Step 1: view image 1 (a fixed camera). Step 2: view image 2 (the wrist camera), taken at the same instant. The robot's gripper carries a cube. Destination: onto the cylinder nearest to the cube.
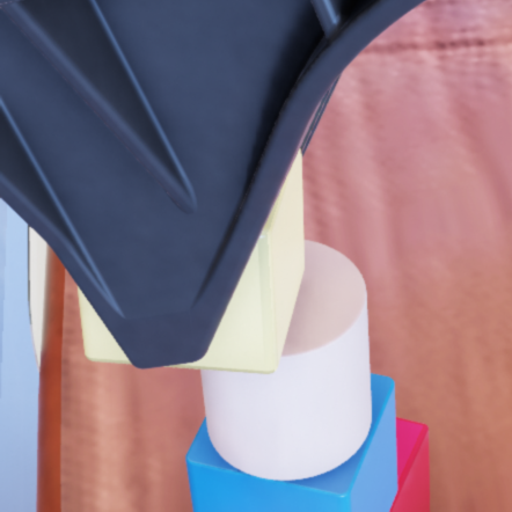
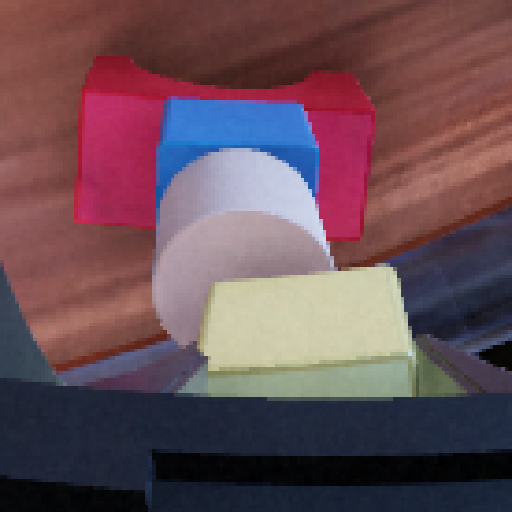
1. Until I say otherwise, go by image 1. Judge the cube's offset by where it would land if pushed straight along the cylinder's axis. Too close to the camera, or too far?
Too close.
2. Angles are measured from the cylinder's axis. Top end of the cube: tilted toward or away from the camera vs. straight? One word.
away
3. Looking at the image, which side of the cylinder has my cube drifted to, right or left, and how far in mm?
Left, 13.5 mm
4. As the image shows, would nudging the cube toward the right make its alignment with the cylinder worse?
No
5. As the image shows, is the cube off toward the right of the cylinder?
No
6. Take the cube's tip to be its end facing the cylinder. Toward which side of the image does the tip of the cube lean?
Left
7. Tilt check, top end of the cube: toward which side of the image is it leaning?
Right
